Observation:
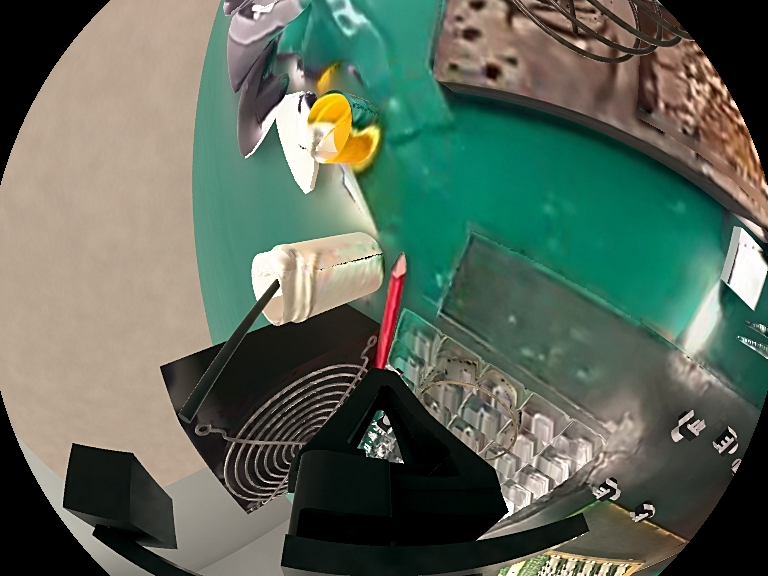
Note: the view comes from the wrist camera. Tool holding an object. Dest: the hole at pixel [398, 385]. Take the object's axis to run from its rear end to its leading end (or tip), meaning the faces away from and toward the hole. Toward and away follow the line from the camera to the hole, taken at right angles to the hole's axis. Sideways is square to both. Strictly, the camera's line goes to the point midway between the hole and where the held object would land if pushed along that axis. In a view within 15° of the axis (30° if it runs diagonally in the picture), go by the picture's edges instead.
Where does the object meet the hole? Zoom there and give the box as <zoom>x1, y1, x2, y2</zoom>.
<zoom>360, 300, 480, 420</zoom>
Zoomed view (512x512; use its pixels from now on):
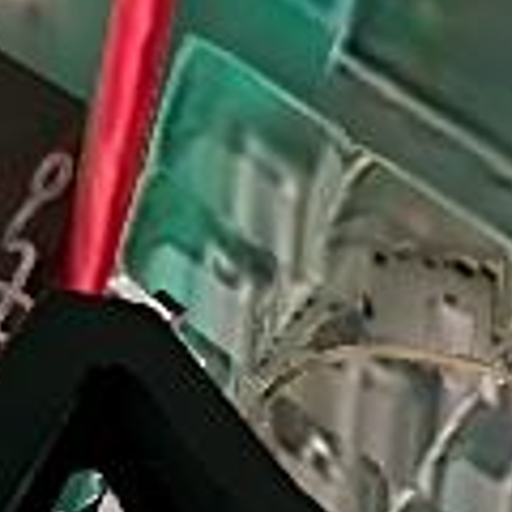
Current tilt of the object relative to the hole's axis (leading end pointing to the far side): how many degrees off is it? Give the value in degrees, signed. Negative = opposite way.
7
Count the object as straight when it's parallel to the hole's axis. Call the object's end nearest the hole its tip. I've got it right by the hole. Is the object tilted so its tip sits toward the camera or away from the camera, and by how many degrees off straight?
Tip away from the camera, 7°
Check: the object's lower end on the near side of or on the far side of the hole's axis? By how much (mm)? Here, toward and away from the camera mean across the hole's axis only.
Near side, 9 mm
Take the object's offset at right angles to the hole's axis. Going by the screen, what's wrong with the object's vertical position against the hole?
It's high
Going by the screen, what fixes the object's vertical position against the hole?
Bring it lower
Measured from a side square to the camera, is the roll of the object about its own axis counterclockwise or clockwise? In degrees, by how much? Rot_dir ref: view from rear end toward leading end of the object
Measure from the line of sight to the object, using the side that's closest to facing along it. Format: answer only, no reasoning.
Counterclockwise, 23°
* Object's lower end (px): (162, 325)
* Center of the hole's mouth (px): (166, 363)
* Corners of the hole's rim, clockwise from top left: (117, 269), (252, 372), (212, 452), (89, 354)
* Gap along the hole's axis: 4 mm
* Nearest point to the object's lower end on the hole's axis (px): (148, 377)
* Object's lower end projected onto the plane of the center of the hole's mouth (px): (180, 311)
